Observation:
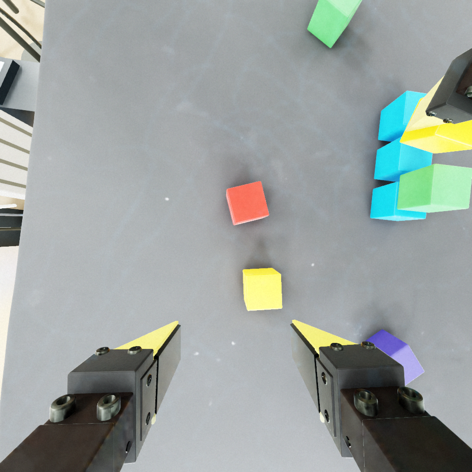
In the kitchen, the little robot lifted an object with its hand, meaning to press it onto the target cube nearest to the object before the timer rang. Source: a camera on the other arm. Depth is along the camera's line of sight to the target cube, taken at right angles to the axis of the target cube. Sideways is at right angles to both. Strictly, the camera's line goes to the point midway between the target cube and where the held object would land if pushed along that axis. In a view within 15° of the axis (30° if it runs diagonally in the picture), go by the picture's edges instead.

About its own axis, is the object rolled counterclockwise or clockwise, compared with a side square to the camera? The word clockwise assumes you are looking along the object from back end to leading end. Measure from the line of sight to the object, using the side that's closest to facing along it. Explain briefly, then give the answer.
Across its leading end, its midline runs from [416, 148] to [438, 104]
Square to the camera, that would run from [426, 148] to [427, 104]
So it's rolled about 30° clockwise
So: clockwise

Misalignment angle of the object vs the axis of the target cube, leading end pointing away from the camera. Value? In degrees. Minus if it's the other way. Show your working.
If it were straight, the object would be seen about 50° from end-on
It's seen about 40° from end-on
Its back end leans 50 - 40 = 10° towards the camera, so its leading end points away from the camera
So: 10

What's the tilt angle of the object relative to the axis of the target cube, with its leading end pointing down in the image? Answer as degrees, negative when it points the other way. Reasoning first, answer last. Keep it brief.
Leading end at [427, 127]
10 mm back along its center line: [439, 123]
If it were straight, that would be at [441, 119]
The difference has a component of 3.2 px down in the image
At about 1.45 px/mm, that's 3.2 / 1.45 = 2.2 mm
Its back end leans asin(2.2 / 10) = 13° that way, so its leading end points up in the image
So: -13

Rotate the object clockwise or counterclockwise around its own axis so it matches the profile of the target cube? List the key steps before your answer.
Across its leading end, its midline runs from [416, 148] to [438, 104]
Matched to the target cube, that would run from [419, 148] to [435, 103]
So it's rolled about 10° clockwise
So: counterclockwise

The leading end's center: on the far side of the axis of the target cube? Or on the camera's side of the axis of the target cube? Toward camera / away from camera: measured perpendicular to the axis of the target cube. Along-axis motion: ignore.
camera's side

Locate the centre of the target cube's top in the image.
[416, 154]

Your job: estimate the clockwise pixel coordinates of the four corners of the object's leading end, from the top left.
[419, 98], [457, 111], [434, 154], [398, 142]

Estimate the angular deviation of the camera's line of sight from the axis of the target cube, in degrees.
47 degrees

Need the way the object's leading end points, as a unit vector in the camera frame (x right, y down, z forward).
[0.02, -0.29, 0.96]

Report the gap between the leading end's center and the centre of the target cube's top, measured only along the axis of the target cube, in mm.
25.6 mm

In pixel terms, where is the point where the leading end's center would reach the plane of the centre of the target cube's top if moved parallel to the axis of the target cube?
[397, 142]
